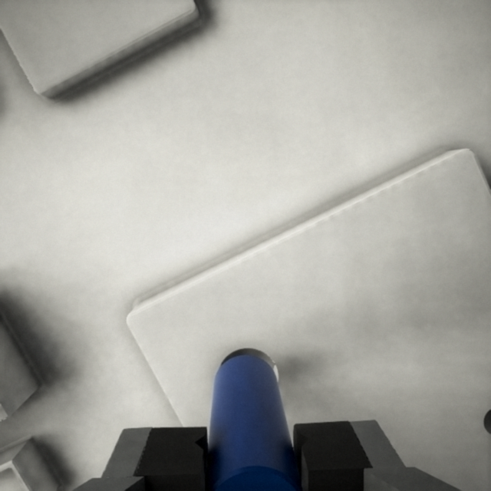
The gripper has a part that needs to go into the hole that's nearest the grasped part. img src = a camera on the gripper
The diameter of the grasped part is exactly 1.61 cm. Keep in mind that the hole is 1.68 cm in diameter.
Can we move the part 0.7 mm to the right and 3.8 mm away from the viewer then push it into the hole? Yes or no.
No. Swing the part's back end 2 degrees to the left, pivoting on its leading end. Then make that move, and slide it straight in.

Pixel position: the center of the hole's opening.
(248, 377)

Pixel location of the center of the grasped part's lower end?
(245, 384)

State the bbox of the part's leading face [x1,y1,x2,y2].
[213, 354, 277, 415]

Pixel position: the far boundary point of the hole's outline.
(247, 405)

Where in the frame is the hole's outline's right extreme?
(278, 377)

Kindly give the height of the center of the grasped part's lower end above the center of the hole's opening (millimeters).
13.7

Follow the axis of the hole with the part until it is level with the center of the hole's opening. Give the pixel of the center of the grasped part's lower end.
(245, 364)
